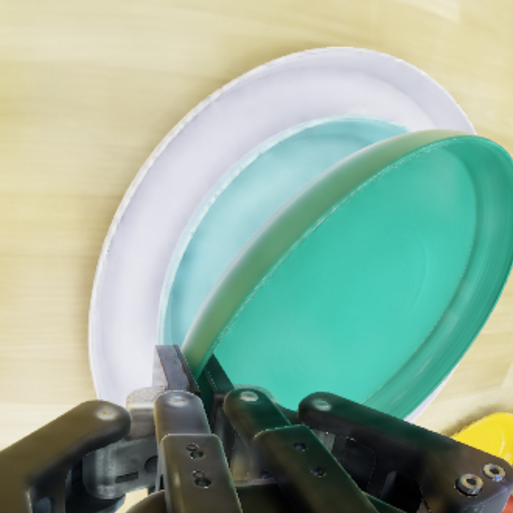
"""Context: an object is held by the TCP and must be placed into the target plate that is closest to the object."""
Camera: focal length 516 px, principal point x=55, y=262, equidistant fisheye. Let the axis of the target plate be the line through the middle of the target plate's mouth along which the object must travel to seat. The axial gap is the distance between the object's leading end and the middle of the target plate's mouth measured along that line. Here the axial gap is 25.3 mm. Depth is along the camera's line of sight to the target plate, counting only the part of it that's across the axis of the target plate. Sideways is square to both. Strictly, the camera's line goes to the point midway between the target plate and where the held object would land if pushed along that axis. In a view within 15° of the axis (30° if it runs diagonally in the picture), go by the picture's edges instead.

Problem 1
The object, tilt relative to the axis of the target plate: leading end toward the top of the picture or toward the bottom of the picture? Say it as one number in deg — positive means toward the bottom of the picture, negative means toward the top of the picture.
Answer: -7
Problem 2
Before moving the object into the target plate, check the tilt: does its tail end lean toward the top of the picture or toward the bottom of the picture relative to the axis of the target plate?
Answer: Down
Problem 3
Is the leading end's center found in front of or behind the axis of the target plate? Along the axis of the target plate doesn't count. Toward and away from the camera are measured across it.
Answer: In front
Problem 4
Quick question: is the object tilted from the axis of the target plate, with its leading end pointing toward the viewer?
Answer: Yes
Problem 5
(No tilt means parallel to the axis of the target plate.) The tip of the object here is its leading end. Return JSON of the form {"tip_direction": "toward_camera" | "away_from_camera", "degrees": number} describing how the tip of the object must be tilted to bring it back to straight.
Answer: {"tip_direction": "away_from_camera", "degrees": 16}
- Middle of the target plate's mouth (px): x=341, y=311
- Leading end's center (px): x=347, y=319
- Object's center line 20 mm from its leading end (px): x=376, y=350
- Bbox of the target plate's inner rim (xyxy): [164, 119, 466, 460]
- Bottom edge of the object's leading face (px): x=216, y=446
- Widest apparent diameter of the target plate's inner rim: 368 px
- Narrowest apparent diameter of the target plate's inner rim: 269 px
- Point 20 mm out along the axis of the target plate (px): x=364, y=330
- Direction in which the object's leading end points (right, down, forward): [-0.24, -0.56, 0.79]
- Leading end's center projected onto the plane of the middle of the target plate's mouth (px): x=317, y=295
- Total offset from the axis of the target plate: 18.9 mm
